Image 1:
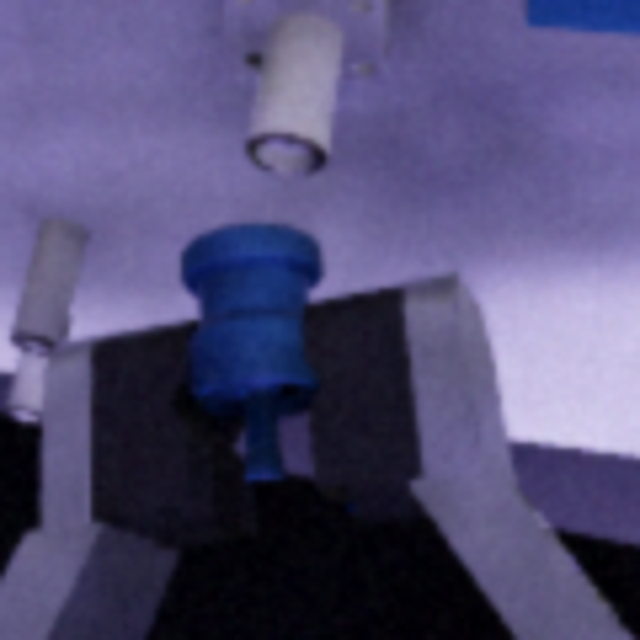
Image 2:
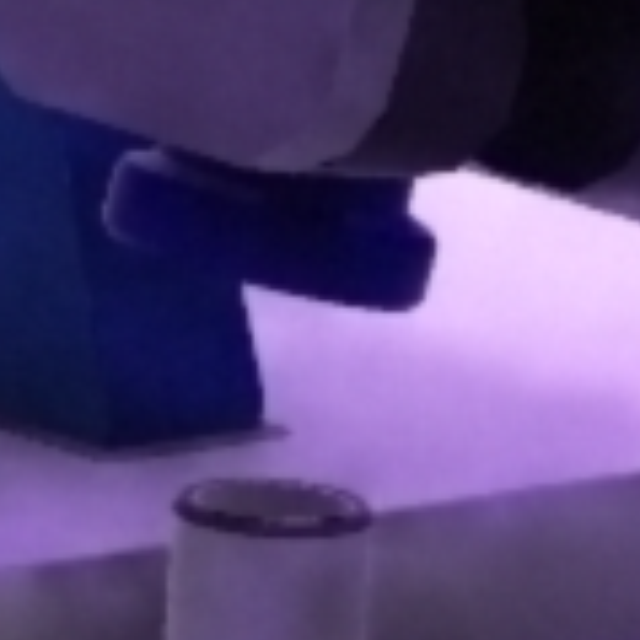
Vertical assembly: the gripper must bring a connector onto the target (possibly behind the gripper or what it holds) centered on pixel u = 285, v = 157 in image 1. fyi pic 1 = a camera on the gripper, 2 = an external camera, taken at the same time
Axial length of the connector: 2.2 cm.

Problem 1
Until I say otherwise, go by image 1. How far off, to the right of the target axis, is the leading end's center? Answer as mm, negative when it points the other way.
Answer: -1.9
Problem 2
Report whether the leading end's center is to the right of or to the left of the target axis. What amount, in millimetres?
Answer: left, 1.9 mm
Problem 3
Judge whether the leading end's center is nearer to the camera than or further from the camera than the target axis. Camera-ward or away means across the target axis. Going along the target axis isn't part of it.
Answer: further
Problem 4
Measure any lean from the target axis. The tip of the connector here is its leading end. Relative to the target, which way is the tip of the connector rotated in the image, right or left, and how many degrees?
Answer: Left, 12 degrees
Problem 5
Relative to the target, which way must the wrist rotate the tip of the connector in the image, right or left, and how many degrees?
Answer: Right, 12 degrees
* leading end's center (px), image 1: (251, 250)
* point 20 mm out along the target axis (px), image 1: (255, 347)
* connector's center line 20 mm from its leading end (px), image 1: (263, 460)
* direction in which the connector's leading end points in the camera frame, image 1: [-0.05, -0.83, 0.55]
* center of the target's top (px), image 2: (273, 500)
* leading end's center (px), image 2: (260, 270)
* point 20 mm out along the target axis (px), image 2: (304, 32)
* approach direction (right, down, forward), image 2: [-0.06, 0.98, 0.21]
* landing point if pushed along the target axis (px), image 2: (244, 508)
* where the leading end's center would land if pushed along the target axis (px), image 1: (266, 157)
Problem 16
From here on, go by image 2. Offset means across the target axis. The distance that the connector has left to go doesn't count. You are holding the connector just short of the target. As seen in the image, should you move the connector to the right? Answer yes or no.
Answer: Yes
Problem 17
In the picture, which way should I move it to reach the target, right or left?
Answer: right
